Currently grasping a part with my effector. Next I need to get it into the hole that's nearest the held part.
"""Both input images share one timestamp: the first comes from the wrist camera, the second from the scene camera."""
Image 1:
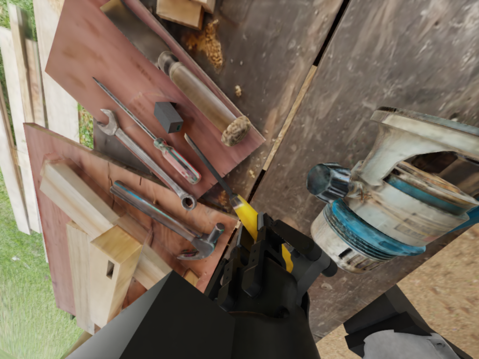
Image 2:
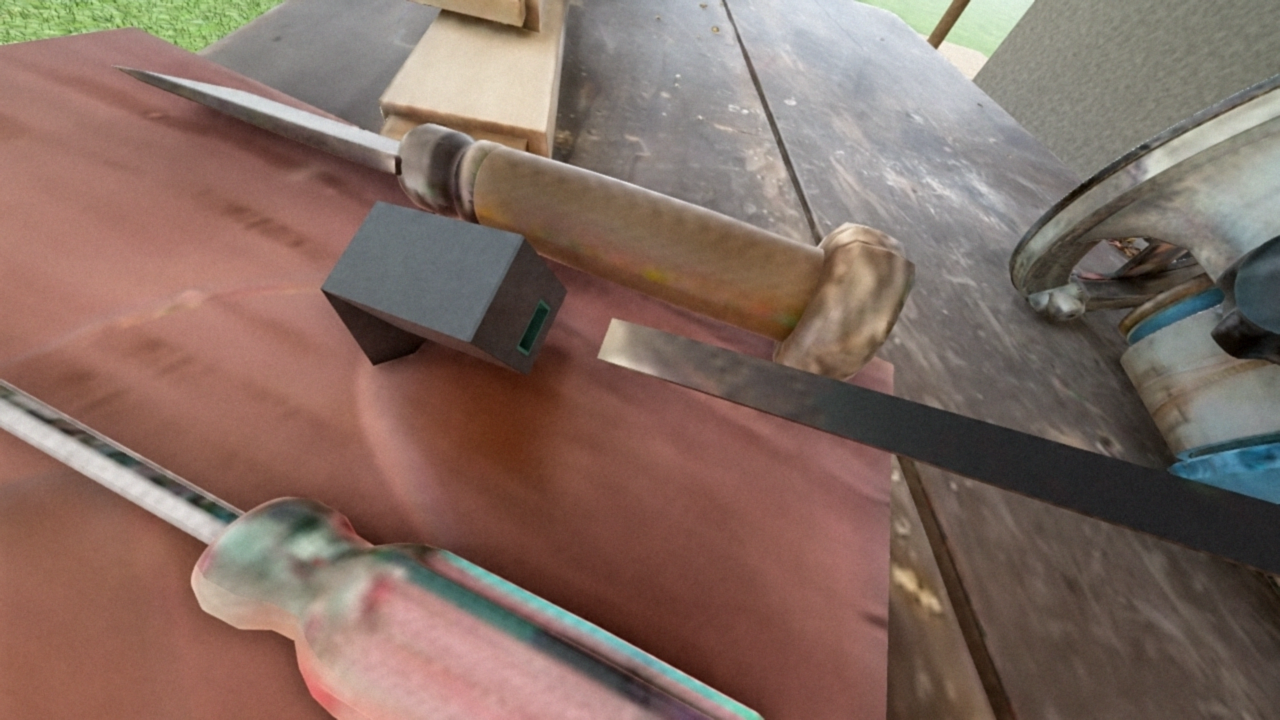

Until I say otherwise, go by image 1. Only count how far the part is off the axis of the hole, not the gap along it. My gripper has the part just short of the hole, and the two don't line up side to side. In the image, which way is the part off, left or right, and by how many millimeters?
Right, 1.7 mm
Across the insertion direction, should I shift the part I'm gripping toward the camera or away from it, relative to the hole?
I should shift it away from the camera.
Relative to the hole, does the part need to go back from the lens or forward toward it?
Back from the lens, 1.8 mm.
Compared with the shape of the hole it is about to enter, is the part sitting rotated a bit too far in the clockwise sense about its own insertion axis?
No
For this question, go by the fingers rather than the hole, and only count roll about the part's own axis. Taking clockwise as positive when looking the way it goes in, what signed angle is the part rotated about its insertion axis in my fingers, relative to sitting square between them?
-31°
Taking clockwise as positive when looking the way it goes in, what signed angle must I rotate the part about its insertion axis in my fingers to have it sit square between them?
31°
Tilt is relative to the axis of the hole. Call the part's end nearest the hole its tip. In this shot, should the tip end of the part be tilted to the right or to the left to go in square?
It should be tilted to the right.
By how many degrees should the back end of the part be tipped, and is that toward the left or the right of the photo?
2°, toward the left.
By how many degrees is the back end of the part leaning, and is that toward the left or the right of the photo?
2°, toward the right.
